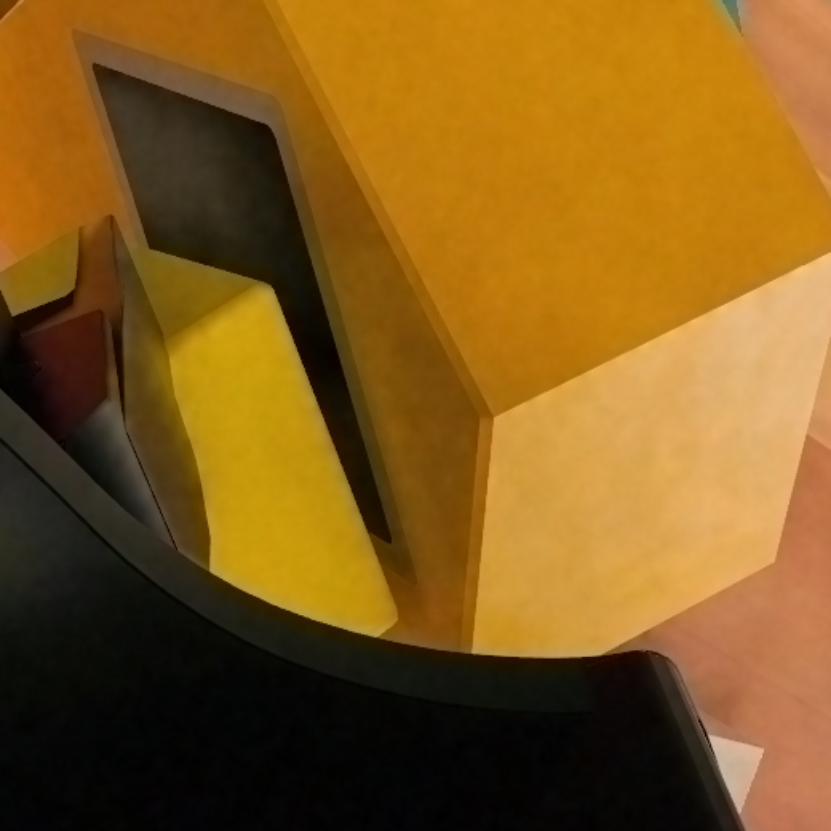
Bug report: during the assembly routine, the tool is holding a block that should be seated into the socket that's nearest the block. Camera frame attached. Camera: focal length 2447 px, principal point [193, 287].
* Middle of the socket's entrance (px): [235, 293]
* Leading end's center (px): [236, 414]
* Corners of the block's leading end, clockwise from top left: [78, 222], [274, 278], [406, 621], [205, 527]
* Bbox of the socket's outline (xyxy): [90, 61, 394, 547]
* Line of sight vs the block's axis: 68°
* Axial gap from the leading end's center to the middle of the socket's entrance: 4.3 mm
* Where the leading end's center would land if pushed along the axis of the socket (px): [284, 392]

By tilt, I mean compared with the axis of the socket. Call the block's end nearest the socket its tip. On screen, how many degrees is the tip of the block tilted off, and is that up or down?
7°, up

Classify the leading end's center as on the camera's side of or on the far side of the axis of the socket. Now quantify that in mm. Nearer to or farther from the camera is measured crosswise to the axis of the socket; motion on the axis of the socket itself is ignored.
Camera's side, 0.7 mm

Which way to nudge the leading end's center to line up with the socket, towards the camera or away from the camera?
Away

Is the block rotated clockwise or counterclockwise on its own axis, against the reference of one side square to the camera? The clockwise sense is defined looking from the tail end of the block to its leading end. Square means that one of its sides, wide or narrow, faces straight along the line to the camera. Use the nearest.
Clockwise

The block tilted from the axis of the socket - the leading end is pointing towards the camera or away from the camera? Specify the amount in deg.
Away, 5°

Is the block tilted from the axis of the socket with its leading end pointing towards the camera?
No
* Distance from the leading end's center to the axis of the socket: 8.6 mm
